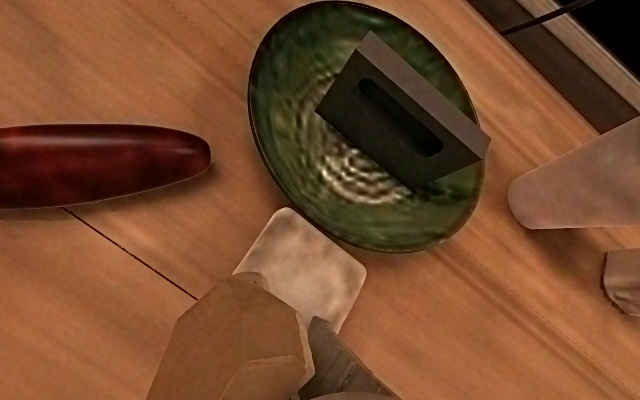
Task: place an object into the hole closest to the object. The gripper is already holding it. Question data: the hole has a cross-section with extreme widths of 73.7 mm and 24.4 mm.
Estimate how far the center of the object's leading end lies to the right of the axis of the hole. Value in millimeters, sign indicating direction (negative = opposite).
-0.3

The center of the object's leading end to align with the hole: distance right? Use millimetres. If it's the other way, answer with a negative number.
0.3

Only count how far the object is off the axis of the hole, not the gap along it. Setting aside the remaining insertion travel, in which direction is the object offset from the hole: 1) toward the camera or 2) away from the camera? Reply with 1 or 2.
2

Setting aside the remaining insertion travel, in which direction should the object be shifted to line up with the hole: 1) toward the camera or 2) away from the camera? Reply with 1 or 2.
1

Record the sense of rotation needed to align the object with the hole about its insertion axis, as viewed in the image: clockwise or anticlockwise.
anticlockwise

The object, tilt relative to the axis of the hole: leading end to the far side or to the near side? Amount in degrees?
near side, 1°
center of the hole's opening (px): [397, 120]
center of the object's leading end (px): [325, 238]
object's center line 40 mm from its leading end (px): [291, 294]
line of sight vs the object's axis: 72°
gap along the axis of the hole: 91.2 mm
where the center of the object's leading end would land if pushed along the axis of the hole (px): [383, 142]
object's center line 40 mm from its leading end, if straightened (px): [291, 294]
